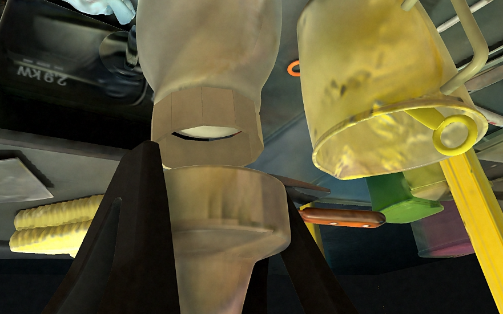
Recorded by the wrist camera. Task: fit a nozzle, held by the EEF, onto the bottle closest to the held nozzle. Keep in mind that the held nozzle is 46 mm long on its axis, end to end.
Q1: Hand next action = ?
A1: Move the nozzle 10.1 mm away from the camera. Then slide it straight on.
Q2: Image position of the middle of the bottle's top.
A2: (207, 152)
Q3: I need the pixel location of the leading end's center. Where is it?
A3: (209, 192)
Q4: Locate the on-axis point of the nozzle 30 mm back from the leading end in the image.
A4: (215, 304)
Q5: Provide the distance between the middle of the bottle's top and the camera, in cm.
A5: 12.5 cm
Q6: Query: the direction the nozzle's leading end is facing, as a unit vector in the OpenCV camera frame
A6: [-0.06, -0.86, 0.51]
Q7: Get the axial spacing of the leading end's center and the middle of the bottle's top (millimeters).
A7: 18.1 mm
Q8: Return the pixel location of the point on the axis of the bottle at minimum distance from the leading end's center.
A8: (209, 203)
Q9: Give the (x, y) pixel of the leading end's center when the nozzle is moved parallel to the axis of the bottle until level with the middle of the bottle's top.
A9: (207, 138)
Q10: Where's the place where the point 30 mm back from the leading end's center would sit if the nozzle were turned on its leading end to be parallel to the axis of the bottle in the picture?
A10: (215, 304)
